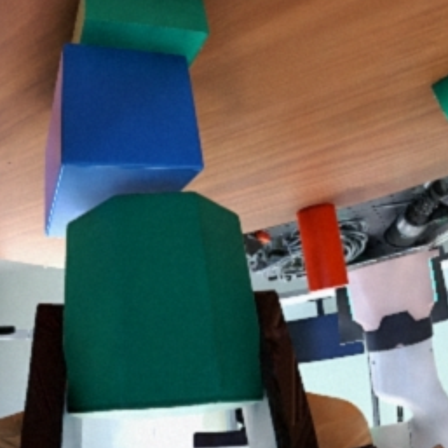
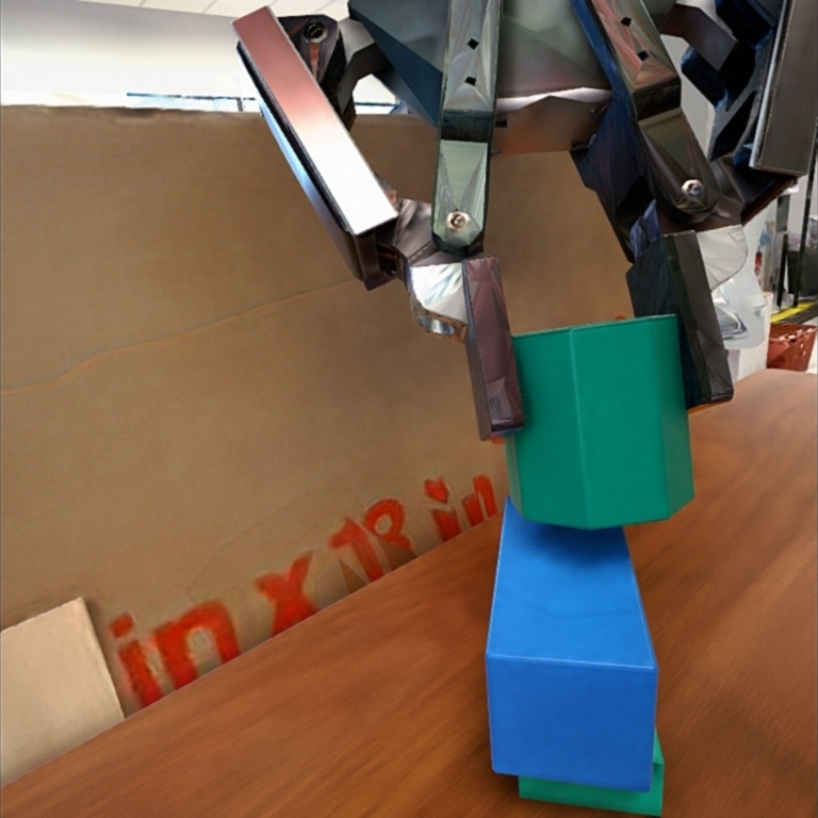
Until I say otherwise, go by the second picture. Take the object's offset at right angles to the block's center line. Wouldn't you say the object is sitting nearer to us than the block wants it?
No
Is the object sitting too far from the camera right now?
Yes
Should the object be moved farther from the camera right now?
No
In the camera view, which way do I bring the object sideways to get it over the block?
To the left
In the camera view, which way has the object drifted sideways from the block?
To the right
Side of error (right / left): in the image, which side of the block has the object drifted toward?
Right
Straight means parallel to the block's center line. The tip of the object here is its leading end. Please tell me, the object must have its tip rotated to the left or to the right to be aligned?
To the left.
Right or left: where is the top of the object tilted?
left
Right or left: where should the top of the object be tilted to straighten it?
right
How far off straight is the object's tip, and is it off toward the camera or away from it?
13°, toward the camera
